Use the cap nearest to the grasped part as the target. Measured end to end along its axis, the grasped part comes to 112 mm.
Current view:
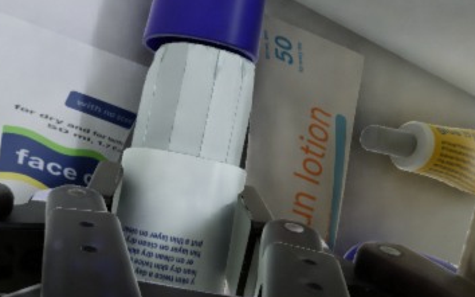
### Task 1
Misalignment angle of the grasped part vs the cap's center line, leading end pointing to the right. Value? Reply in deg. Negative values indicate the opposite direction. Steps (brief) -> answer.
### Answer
Leading end at (203,62)
50 mm back along its center line: (170,229)
If it were straight, that would be at (169,227)
The difference has a component of 0.9 px to the right
At about 3.39 px/mm, that's 0.9 / 3.39 = 0.3 mm
Its rear end leans asin(0.3 / 50) = 0° that way
So: 0
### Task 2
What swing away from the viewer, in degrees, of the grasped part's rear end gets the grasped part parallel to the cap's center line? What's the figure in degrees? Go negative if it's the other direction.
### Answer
+5
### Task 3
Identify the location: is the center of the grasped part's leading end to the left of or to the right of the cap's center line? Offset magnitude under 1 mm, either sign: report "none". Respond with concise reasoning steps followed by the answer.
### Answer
Leading end at (203,62), cap at (198,52)
Gap along the axis ≈ 4.2 mm
Pushed straight in, it lands at (206,48)
Its miss has a component of 6.5 px to the right
Scale that way ≈ 3.32 px/mm
Offset = 6.5 / 3.32 = 2.0 mm
So: right
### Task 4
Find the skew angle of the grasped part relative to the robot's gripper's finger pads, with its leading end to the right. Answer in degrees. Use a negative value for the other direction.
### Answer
+2
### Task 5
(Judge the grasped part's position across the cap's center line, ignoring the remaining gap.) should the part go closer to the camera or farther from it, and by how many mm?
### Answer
farther from the camera, 8.1 mm
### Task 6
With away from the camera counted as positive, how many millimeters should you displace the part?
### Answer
8.1 mm
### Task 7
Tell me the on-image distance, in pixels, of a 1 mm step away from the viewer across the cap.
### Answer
0.7
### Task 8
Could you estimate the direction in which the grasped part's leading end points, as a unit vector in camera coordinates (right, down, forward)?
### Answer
[0.20, -0.98, 0.04]
